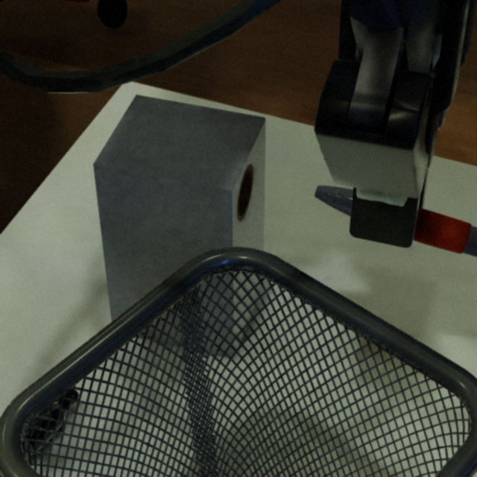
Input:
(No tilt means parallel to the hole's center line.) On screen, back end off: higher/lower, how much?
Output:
Lower, 7°
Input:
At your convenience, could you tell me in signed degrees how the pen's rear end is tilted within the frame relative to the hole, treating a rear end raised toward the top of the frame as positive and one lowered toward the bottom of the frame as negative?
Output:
-7°
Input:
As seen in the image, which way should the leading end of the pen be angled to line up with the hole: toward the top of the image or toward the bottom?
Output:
bottom
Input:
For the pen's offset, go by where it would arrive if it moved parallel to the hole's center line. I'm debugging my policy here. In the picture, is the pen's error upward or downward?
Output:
Upward
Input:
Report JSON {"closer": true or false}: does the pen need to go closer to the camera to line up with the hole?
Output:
{"closer": true}
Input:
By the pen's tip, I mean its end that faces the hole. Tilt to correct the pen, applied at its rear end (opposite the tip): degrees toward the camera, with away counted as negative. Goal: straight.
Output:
6°
